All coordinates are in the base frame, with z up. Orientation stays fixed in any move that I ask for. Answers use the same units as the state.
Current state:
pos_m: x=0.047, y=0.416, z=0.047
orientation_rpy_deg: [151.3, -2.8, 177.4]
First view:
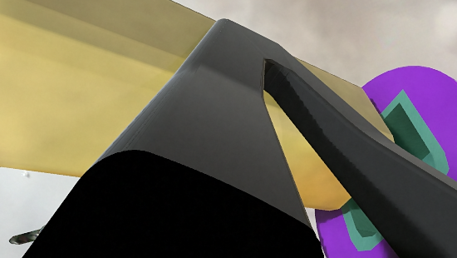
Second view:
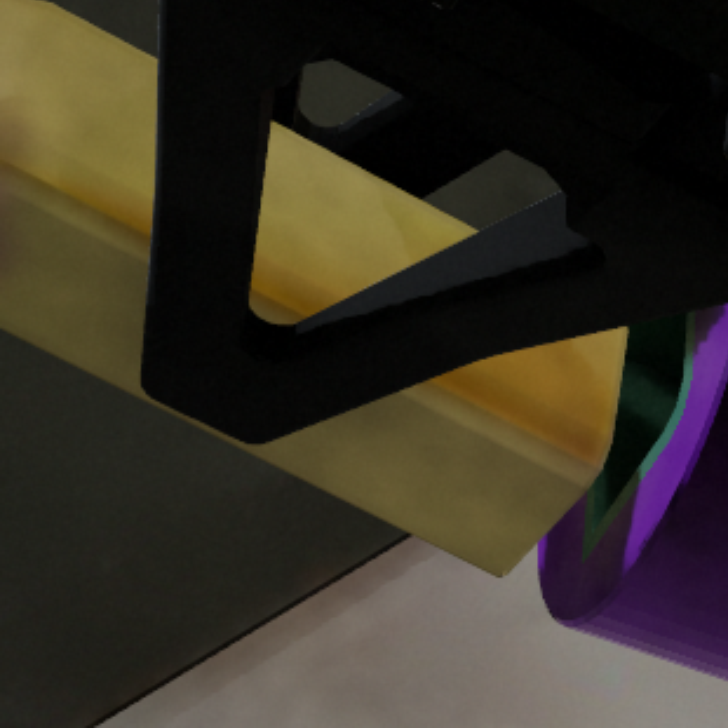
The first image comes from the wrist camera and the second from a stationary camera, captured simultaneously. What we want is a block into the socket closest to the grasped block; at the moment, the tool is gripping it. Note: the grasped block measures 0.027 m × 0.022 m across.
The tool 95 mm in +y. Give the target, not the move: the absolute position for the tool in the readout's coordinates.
x=0.047, y=0.511, z=0.047

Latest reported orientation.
[151.3, -2.8, 177.4]
